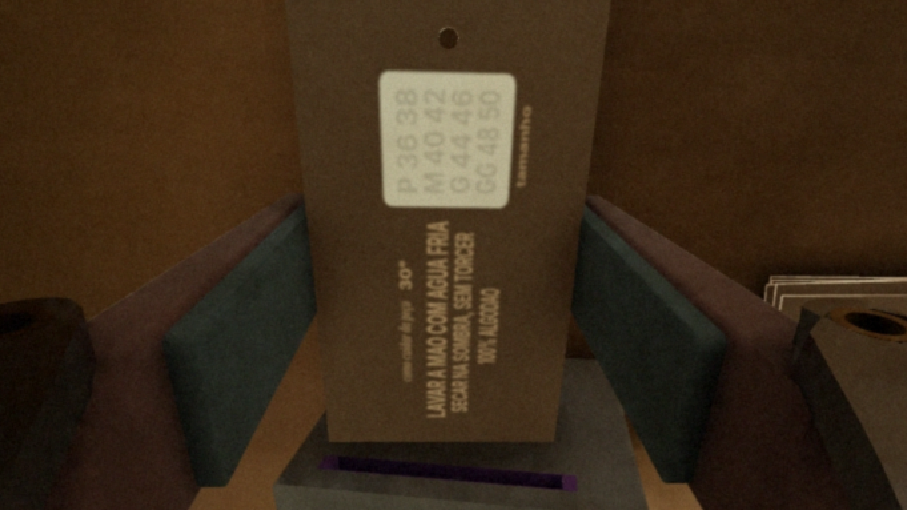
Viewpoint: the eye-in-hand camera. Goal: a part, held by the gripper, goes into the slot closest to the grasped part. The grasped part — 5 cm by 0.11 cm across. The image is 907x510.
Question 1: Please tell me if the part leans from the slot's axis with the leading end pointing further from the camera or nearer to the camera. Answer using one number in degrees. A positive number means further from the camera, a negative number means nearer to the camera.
4
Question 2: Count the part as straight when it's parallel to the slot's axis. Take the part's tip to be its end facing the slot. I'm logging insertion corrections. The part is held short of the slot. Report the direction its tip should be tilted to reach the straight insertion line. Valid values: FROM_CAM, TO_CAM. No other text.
TO_CAM
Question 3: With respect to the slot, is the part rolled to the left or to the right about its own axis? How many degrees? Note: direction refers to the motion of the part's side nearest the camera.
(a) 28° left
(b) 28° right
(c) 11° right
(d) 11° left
c
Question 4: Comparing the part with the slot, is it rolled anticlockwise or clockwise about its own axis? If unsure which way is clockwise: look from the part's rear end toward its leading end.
anticlockwise
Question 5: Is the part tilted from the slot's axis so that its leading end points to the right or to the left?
left
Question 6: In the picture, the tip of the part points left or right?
left
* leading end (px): (442, 440)
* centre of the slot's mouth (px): (443, 472)
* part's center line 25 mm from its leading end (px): (443, 342)
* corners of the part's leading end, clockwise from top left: (329, 438), (553, 438), (554, 441), (328, 441)
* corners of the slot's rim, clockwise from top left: (337, 456), (562, 475), (563, 489), (329, 469)
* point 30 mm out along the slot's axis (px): (438, 355)
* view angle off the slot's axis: 50°
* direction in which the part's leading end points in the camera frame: [-0.02, 0.91, 0.41]
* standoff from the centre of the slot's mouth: 8.9 mm
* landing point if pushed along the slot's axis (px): (443, 472)
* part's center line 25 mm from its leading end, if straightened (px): (437, 339)
